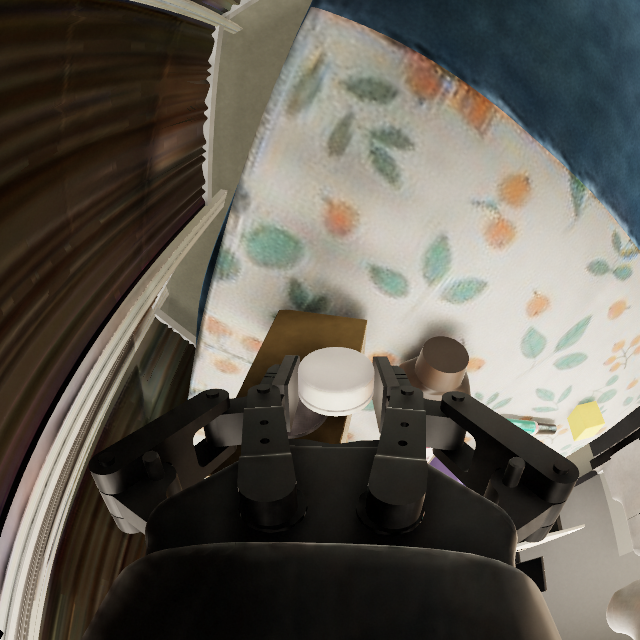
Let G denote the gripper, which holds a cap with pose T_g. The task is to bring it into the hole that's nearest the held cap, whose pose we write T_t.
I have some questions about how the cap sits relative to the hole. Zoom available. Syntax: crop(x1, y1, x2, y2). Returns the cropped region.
crop(150, 230, 450, 530)
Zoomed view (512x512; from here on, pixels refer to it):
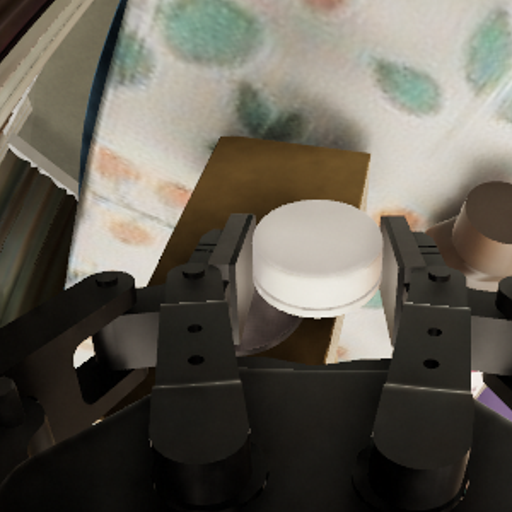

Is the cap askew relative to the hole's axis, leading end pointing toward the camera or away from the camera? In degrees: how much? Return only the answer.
13 degrees toward

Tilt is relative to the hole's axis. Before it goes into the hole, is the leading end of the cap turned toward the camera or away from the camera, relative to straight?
toward

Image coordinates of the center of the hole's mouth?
[239, 293]

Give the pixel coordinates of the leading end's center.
[317, 272]

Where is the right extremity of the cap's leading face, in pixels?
[380, 266]

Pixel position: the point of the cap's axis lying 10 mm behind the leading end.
[317, 245]

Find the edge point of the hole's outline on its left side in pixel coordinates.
[175, 299]

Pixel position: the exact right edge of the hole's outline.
[303, 286]

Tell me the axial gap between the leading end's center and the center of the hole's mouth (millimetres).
9.4

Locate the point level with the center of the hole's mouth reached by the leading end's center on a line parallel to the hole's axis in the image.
[317, 290]
